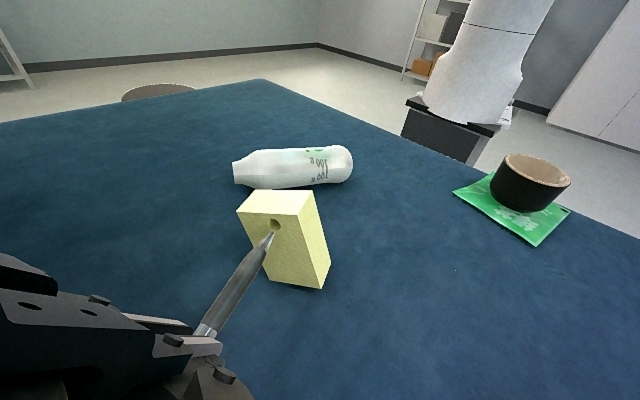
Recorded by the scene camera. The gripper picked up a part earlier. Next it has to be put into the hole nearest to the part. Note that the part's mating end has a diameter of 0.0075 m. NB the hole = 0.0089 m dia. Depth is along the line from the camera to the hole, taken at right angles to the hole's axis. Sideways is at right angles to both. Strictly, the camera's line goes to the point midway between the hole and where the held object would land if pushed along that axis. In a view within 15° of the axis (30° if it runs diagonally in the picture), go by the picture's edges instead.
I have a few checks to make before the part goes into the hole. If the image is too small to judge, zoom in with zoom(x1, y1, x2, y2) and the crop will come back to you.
zoom(220, 190, 320, 290)
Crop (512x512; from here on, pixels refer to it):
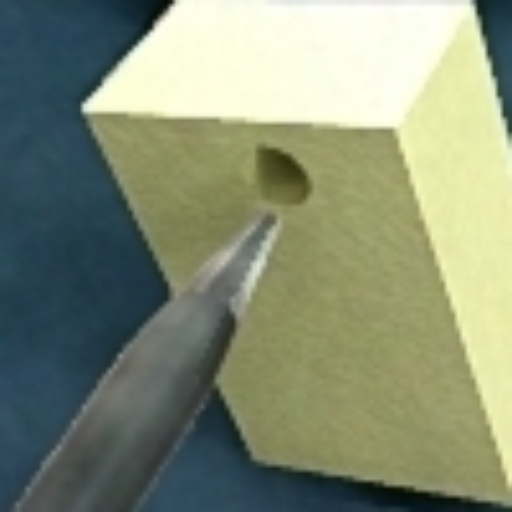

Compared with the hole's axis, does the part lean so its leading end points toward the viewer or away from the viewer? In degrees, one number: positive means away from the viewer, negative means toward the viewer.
-7

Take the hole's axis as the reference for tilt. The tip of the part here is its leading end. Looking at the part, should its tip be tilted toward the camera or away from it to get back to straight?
away

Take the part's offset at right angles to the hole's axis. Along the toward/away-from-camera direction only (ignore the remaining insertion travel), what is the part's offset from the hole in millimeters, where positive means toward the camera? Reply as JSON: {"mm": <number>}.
{"mm": -3.3}
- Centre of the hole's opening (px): (274, 176)
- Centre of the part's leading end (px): (269, 218)
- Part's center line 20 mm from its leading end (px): (171, 365)
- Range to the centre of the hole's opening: 14.7 cm
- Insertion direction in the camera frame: [0.32, -0.59, 0.74]
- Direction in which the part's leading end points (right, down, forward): [0.37, -0.66, 0.66]
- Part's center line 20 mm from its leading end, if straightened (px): (177, 355)
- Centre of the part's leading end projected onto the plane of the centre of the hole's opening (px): (280, 202)
